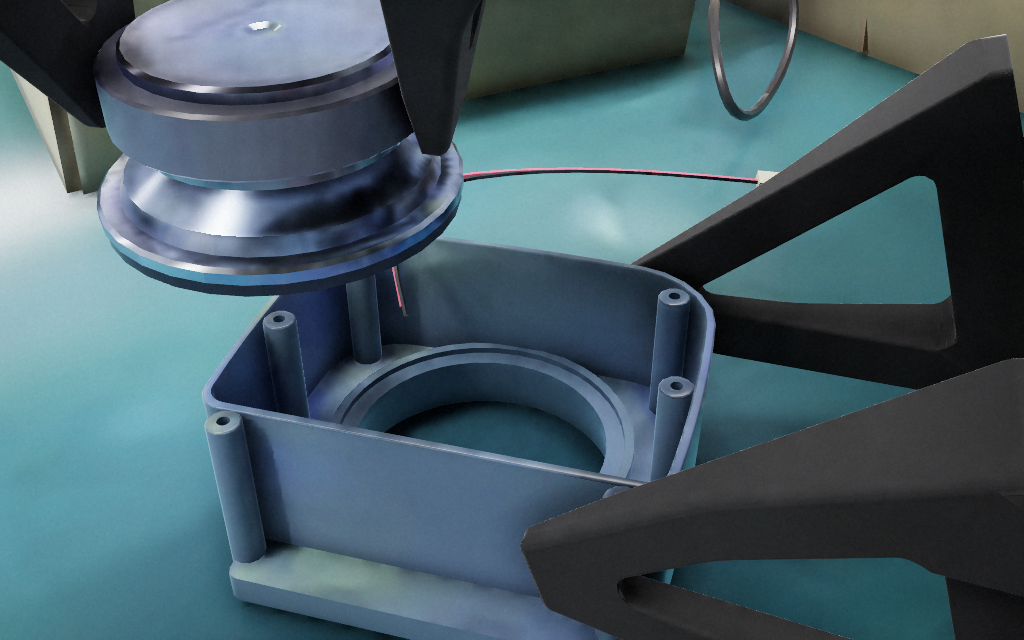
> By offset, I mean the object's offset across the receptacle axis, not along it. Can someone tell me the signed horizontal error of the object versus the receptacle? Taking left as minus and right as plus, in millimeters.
-28.6 mm
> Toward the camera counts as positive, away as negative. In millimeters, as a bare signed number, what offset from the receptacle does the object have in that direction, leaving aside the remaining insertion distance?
6.0
